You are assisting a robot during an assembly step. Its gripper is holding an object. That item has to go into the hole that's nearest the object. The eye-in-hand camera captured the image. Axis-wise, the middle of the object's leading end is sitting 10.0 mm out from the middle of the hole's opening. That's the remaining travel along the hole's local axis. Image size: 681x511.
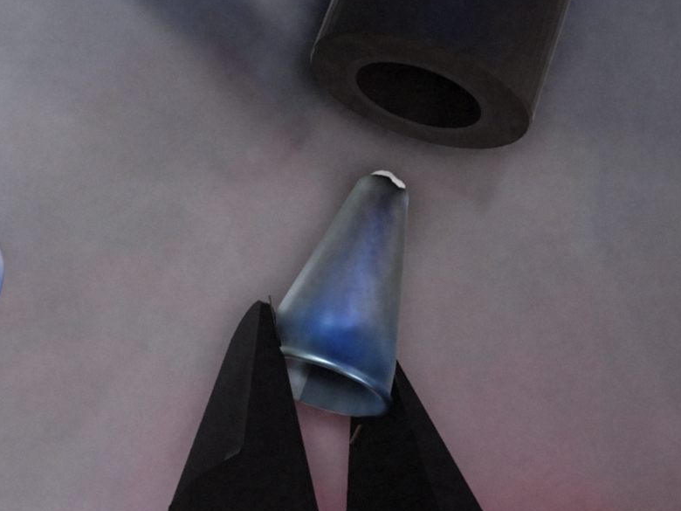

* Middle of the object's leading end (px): (387, 177)
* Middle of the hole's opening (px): (417, 96)
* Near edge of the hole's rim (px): (427, 69)
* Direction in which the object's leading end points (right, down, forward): [0.31, -0.84, 0.44]
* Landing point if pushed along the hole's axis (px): (410, 112)
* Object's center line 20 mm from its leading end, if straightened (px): (339, 316)
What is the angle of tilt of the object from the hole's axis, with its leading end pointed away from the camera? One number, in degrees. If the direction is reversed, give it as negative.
13
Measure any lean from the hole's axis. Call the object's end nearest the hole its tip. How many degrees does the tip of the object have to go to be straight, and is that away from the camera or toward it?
13°, toward the camera
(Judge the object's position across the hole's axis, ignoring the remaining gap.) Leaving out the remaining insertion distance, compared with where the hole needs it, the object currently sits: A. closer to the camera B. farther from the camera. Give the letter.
B
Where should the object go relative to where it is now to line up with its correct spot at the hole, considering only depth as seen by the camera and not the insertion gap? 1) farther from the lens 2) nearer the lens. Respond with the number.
2
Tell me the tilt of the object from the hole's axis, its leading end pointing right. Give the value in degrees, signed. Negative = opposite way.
-1
